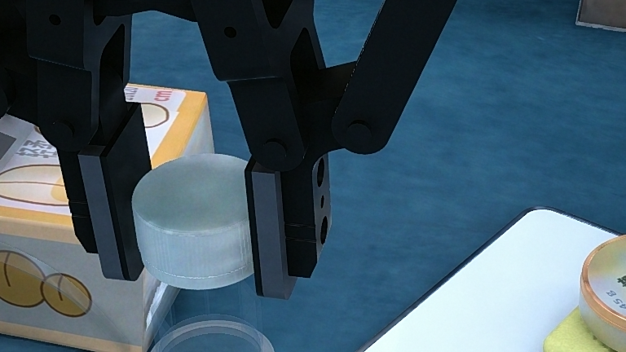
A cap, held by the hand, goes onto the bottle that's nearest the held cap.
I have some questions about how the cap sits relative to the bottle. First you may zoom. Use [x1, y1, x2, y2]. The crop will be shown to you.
[90, 132, 310, 352]
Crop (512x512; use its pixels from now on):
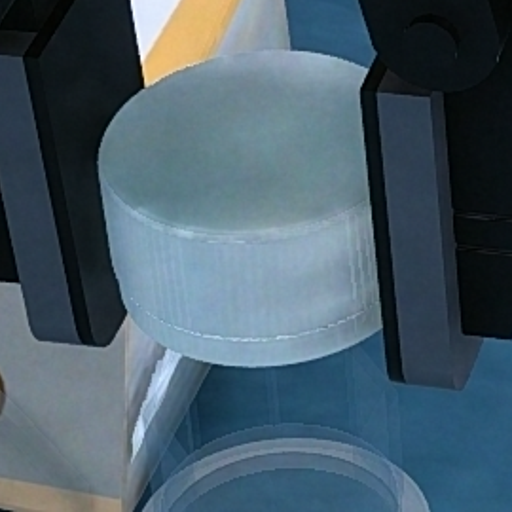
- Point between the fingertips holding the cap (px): (268, 261)
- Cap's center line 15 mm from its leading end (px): (257, 149)
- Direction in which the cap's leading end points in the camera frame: [0.05, 0.81, 0.58]
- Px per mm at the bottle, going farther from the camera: 6.0

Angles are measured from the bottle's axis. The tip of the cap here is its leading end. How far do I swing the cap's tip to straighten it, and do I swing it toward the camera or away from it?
3°, toward the camera

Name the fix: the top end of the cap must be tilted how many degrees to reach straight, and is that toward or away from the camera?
3 degrees away from the camera
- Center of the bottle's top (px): (270, 401)
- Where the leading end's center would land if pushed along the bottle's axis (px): (282, 380)

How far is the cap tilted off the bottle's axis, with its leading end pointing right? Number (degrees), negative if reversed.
+2

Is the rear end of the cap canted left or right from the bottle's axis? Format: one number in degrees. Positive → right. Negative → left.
-2

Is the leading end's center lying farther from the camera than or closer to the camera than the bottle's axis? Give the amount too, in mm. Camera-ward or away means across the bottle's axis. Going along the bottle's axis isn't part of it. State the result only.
Farther, 3.4 mm

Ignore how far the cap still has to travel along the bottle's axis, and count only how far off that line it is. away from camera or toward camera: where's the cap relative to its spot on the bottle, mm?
away from camera, 3.4 mm
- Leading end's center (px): (272, 269)
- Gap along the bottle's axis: 13.9 mm
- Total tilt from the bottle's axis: 3 degrees
